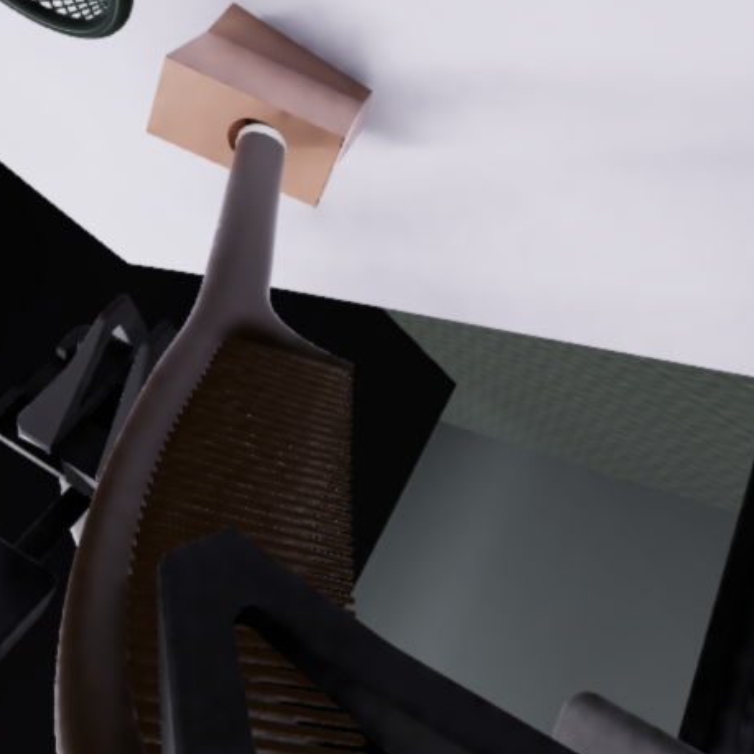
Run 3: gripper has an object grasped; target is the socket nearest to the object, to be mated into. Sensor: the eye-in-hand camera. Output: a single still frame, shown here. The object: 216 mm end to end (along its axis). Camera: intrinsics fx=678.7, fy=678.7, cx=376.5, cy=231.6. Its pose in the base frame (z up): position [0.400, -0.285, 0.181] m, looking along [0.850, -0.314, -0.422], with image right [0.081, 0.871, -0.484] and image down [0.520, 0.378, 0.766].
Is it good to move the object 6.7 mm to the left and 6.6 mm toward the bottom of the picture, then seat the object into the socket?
No. Tilt the object's back end 12° to the left and 5° toward the top of the picture, pivoting on its leading end. Then make that move, and guide it straight in.
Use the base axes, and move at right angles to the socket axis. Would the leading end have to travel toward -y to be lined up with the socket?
Yes
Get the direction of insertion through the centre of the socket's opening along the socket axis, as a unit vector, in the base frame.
[0.51, -0.33, -0.80]
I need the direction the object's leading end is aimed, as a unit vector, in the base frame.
[0.42, -0.52, -0.74]
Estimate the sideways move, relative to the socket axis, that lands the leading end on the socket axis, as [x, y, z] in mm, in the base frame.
[5.6, -5.0, 5.6]
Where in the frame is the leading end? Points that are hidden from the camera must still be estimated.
(263, 139)
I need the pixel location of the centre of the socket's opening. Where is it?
(256, 143)
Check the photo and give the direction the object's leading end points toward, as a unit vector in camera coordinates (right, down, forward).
[-0.06, -0.55, 0.84]
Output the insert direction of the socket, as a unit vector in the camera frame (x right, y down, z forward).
[0.14, -0.47, 0.87]
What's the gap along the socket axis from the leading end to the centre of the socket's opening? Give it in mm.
11.8 mm
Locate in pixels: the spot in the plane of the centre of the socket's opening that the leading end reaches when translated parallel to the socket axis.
(271, 129)
